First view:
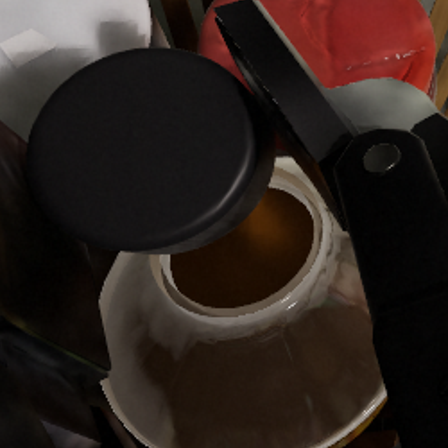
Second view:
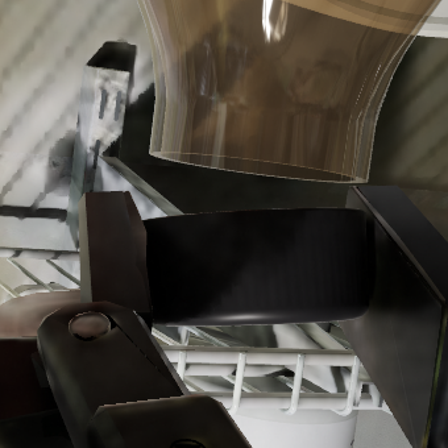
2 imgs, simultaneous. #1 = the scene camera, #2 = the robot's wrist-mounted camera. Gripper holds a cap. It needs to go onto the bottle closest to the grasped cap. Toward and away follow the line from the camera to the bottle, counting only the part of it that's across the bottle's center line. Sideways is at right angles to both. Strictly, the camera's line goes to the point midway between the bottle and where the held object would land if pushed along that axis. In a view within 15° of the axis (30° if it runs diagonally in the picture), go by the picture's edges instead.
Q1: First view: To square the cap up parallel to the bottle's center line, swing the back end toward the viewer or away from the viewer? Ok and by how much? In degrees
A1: away, 12 deg
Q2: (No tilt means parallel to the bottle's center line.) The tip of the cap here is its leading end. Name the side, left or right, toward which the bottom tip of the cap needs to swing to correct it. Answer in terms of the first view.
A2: left
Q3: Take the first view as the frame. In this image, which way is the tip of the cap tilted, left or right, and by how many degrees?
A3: Right, 8 degrees
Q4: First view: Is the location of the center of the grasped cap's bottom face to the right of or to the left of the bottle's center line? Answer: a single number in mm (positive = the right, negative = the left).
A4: -3.0
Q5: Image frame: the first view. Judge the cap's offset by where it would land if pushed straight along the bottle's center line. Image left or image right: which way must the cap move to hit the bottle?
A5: Image right
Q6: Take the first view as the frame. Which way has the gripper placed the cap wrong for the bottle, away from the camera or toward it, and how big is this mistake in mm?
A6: Away from the camera, 13.7 mm.
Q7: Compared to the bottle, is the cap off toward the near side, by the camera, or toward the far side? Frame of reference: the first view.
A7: Toward the far side, 13.7 mm.
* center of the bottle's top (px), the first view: (238, 235)
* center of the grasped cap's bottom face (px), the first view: (175, 157)
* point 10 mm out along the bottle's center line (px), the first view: (229, 215)
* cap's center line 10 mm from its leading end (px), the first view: (155, 146)
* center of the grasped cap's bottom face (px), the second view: (249, 216)
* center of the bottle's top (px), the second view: (257, 167)
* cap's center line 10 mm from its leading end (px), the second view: (252, 291)
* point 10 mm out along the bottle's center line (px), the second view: (245, 248)
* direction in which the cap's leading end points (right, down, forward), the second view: [-0.04, -1.00, 0.03]
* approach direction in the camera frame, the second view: [0.12, -0.98, -0.17]
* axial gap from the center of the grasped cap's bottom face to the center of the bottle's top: 7.6 mm
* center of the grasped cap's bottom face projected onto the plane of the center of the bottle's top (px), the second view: (257, 159)
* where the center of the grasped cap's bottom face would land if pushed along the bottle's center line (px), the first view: (185, 176)
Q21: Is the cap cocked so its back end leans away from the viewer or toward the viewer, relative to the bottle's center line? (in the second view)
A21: toward
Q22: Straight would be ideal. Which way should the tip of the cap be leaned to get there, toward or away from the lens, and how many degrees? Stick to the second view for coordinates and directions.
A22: Toward the lens, 9°
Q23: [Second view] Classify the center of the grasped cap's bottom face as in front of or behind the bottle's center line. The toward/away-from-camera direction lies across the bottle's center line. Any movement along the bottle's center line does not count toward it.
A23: behind
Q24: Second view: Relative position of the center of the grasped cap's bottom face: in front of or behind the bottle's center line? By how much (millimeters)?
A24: behind, 14.1 mm
